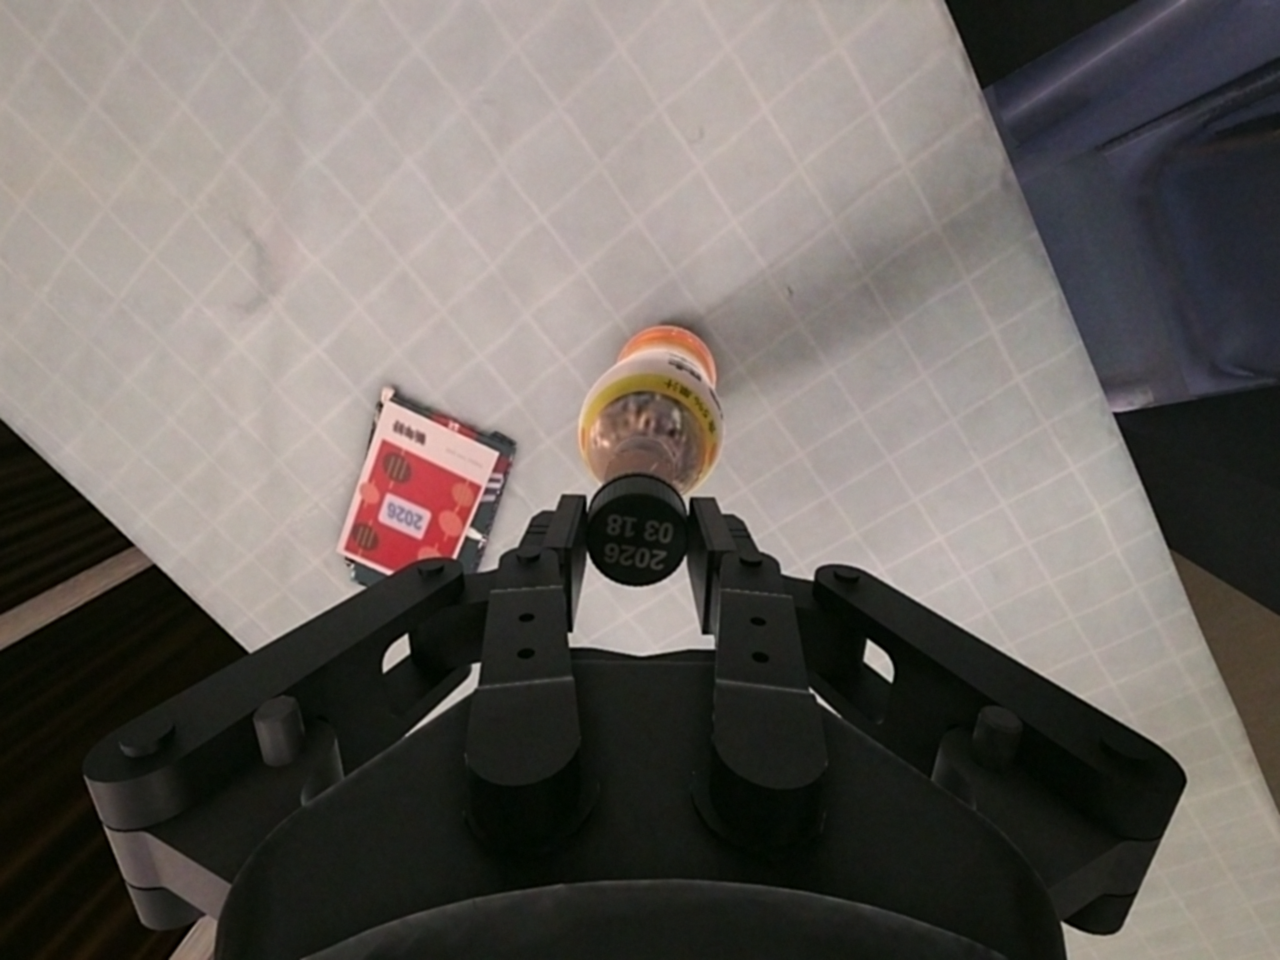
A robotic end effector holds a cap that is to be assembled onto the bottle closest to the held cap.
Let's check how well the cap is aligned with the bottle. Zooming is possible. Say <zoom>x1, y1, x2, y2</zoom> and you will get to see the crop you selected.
<zoom>550, 430, 760, 640</zoom>
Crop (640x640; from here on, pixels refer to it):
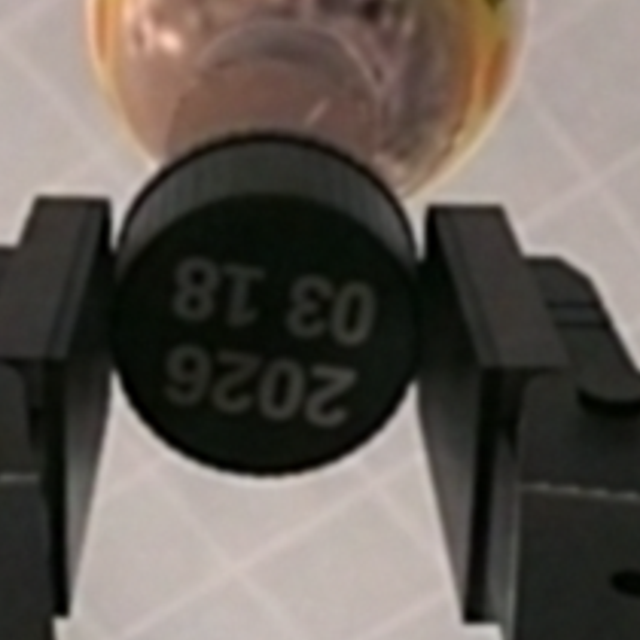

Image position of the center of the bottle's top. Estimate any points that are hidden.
(268, 162)

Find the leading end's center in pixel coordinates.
(266, 271)

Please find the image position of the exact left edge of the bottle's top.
(164, 139)

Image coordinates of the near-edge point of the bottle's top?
(290, 65)

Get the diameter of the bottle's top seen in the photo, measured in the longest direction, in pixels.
210 px

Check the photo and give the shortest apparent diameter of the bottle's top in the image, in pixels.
192 px

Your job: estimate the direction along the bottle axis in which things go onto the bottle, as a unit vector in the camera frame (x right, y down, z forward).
[0.09, -0.37, 0.92]

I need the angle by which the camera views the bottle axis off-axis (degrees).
23°

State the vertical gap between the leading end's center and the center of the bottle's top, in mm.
34 mm

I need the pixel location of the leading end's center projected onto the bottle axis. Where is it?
(237, 290)

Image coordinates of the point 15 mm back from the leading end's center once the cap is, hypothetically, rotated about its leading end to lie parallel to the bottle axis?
(250, 343)

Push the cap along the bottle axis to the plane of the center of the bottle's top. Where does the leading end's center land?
(293, 146)

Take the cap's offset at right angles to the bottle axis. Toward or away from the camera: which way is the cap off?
Toward the camera

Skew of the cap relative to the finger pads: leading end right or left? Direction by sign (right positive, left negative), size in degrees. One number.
0

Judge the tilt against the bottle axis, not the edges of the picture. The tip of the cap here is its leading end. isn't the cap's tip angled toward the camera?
no

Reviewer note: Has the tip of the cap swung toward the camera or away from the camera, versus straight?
The tip has swung 4° away from the camera.

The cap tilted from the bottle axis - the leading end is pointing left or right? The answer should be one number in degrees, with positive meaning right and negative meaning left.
-5

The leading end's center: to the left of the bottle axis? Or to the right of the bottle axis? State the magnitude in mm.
Right, 2 mm

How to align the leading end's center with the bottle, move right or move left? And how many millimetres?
Left, 2 mm
